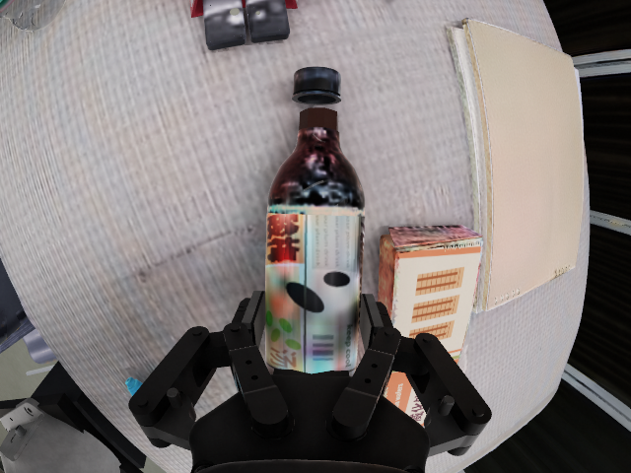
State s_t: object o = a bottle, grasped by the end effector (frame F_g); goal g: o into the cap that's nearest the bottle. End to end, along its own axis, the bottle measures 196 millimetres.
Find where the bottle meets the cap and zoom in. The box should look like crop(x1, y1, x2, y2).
crop(240, 70, 410, 240)
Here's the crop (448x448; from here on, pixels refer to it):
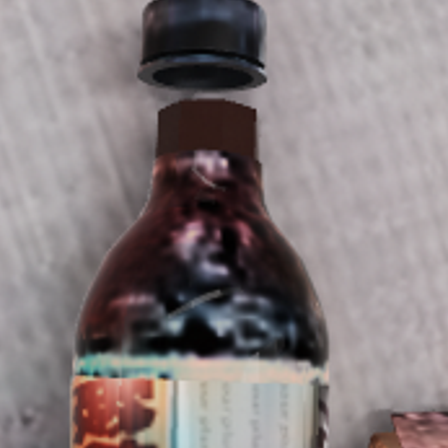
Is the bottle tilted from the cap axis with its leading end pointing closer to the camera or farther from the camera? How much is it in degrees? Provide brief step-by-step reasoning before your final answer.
If it were straight, the bottle would be seen about 79° from end-on
It's seen about 70° from end-on
Its rear end leans 79 - 70 = 9° closer to the camera, so its leading end points farther from the camera
Final answer: 9° farther
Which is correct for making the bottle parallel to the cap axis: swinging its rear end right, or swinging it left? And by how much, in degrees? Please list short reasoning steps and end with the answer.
Leading end at (210, 115)
50 mm back along its center line: (203, 317)
If it were straight, that would be at (203, 317)
The difference has a component of 0.8 px left
At about 4.17 px/mm, that's 0.8 / 4.17 = 0.2 mm
Its rear end leans asin(0.2 / 50) = 0° that way
Final answer: 0°
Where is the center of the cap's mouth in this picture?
(202, 77)
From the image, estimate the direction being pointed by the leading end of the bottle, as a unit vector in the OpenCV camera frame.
[0.03, -1.00, -0.09]
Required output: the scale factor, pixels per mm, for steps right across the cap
4.2
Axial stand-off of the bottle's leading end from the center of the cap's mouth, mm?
8.8 mm
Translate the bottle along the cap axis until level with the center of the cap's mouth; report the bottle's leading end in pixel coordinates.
(211, 81)
